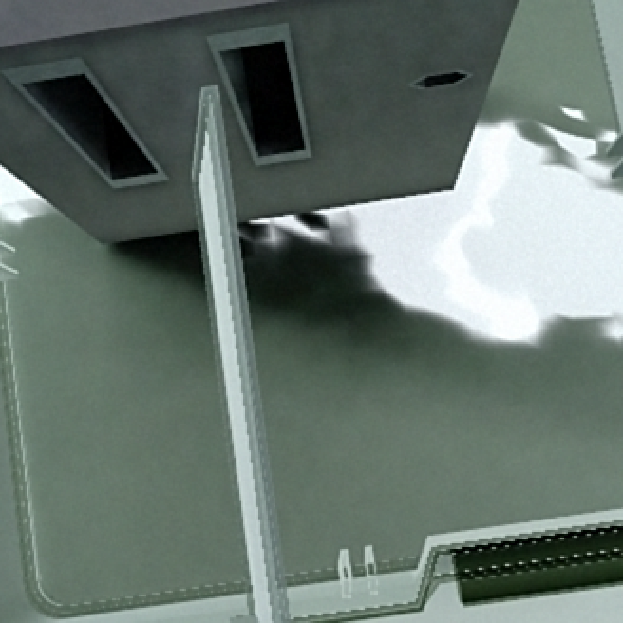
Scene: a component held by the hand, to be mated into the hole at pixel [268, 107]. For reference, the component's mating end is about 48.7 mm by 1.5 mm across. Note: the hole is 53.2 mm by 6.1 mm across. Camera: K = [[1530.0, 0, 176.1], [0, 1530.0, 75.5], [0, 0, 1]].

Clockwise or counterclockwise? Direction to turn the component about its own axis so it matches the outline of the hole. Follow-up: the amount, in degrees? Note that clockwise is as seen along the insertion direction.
Counterclockwise, 7°

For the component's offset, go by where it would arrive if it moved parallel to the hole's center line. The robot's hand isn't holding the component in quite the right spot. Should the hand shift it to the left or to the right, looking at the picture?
It should shift it to the right.

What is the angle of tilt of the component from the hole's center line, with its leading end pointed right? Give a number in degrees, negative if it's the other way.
+1

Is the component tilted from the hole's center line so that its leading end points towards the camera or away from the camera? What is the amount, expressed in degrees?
Towards, 1°
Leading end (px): (203, 136)
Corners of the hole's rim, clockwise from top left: (219, 51), (283, 40), (305, 149), (257, 157)
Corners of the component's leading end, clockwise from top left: (201, 84), (217, 82), (203, 175), (191, 176)
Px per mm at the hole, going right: 9.2
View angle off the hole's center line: 77°
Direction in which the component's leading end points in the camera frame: [-0.12, -0.96, 0.24]
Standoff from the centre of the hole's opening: 2.0 mm
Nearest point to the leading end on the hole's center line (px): (271, 126)
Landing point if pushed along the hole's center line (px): (200, 118)
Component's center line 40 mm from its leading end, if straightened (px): (258, 514)
